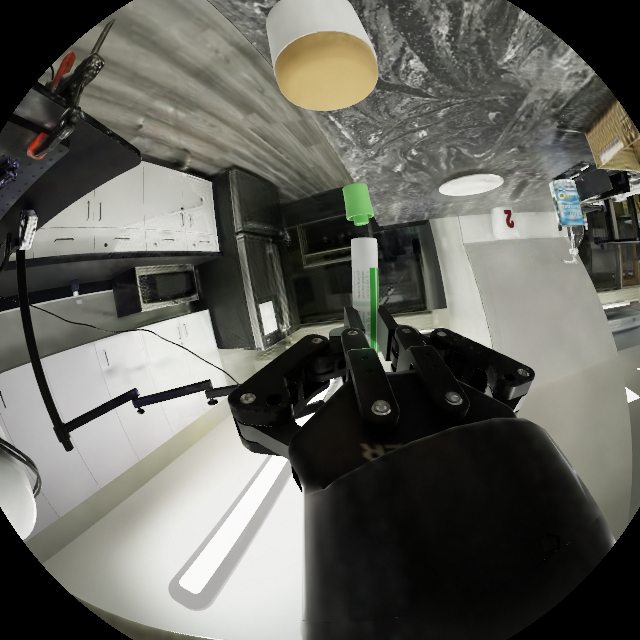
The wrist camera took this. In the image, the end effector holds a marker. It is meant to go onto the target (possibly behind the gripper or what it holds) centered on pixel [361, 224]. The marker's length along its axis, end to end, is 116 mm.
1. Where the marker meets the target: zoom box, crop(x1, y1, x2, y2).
crop(300, 200, 400, 300)
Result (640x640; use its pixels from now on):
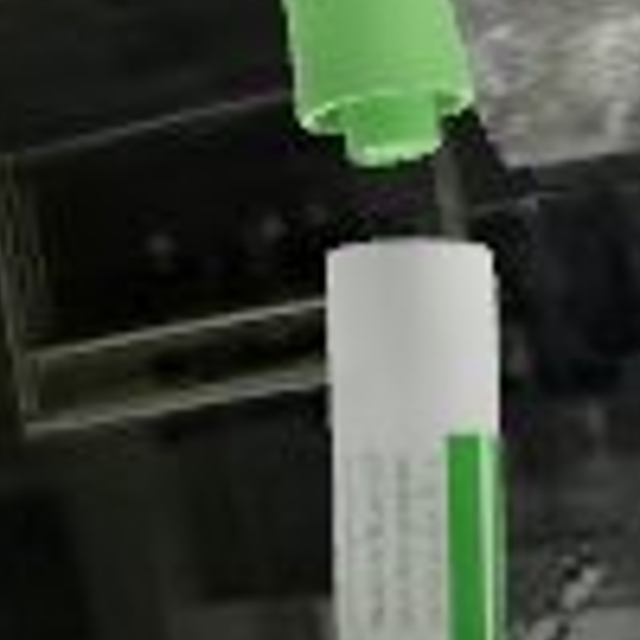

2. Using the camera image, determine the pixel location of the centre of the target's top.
(395, 154)

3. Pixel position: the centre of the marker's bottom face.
(409, 250)

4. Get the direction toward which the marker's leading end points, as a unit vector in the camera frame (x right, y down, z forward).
[-0.04, -0.99, -0.17]

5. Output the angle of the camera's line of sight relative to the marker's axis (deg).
82

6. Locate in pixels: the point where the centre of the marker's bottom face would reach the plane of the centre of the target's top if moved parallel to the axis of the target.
(390, 146)

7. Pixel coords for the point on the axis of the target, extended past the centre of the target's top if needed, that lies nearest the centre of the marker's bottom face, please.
(413, 256)

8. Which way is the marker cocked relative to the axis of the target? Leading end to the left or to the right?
Right

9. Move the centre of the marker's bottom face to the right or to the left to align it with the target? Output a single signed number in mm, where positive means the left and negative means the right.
-0.4

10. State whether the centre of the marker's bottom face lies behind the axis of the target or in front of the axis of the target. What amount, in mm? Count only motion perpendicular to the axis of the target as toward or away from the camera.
Can't tell exactly from this view: probably between 12.0 mm in front and 4.0 mm behind. A closer look or another angle would help.

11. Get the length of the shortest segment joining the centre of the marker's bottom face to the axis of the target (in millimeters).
4.8
